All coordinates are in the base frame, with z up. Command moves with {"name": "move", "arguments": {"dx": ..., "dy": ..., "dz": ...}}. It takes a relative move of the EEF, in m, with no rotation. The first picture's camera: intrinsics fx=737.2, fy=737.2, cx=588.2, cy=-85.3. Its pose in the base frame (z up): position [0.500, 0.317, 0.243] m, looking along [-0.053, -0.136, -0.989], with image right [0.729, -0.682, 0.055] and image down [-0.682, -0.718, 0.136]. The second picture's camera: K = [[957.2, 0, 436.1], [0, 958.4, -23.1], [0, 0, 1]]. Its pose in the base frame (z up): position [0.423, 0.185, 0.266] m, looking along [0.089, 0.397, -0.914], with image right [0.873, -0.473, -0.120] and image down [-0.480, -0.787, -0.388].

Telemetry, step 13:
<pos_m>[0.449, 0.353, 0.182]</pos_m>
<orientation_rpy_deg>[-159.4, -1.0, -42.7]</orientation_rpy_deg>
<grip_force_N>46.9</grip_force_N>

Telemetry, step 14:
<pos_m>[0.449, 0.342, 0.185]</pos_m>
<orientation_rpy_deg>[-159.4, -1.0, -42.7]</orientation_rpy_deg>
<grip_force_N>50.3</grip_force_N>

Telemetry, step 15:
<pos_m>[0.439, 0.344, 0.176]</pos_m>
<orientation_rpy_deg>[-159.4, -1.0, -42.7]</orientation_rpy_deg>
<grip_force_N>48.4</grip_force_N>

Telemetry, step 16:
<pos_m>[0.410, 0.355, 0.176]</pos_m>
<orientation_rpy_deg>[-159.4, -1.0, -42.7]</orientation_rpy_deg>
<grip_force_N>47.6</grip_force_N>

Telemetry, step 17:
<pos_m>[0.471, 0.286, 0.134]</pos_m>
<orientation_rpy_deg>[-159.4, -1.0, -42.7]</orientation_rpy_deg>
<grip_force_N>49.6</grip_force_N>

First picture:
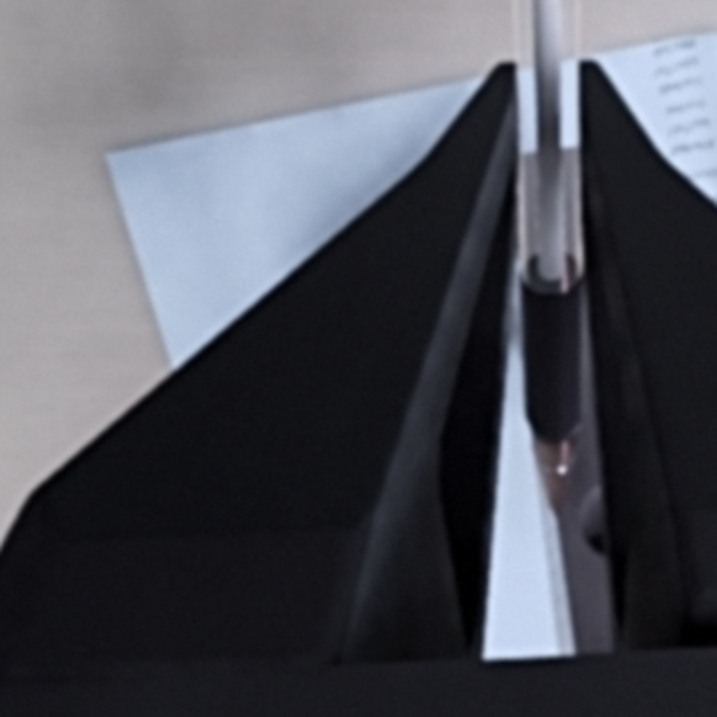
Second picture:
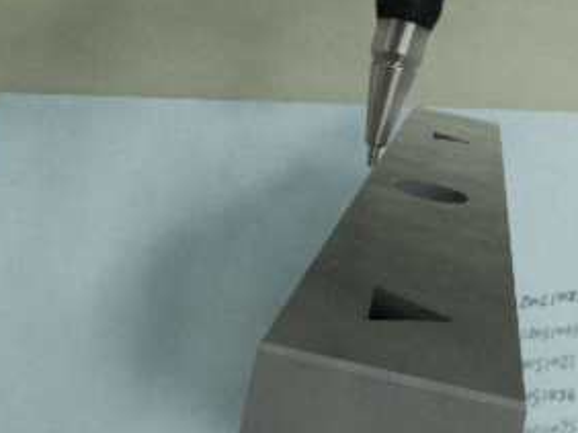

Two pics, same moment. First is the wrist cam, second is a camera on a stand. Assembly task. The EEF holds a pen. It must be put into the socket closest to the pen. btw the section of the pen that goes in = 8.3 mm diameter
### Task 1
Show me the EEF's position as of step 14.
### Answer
[0.449, 0.342, 0.185]

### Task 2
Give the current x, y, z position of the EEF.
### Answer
[0.471, 0.286, 0.134]

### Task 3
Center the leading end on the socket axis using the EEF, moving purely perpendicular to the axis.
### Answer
{"name": "move", "arguments": {"dx": 0.007, "dy": -0.007, "dz": 0.000}}

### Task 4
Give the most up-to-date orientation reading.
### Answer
[-159.4, -1.0, -42.7]
